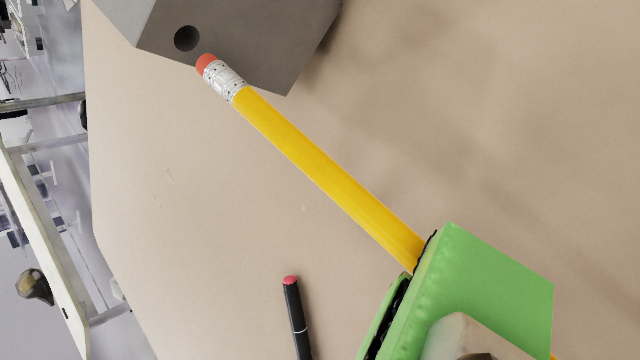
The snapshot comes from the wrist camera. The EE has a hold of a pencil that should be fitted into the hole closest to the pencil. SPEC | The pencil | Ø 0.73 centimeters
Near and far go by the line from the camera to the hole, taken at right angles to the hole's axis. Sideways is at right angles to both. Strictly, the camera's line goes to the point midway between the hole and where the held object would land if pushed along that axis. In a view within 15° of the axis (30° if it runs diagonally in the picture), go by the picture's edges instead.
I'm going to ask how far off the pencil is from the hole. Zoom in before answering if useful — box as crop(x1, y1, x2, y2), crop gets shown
crop(130, 10, 280, 160)
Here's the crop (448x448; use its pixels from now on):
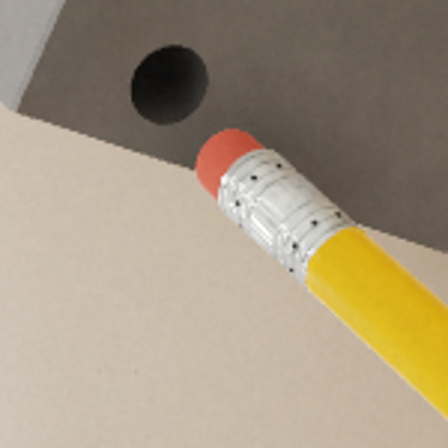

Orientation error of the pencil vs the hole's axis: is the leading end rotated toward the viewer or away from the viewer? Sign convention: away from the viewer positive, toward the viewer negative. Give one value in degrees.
-6.6

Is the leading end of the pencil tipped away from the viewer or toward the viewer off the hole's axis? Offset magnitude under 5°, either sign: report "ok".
Toward

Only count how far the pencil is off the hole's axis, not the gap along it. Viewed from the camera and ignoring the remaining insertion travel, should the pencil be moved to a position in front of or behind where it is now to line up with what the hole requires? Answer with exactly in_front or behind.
behind

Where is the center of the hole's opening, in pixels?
(170, 85)

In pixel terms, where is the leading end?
(222, 157)

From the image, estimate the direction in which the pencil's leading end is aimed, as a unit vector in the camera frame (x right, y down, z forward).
[-0.70, -0.65, 0.30]

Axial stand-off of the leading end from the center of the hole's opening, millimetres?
16.0 mm

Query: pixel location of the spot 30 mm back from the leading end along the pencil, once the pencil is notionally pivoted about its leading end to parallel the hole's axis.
(414, 346)

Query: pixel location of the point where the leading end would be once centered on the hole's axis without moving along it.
(254, 168)

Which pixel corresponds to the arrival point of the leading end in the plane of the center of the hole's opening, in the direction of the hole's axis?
(137, 73)
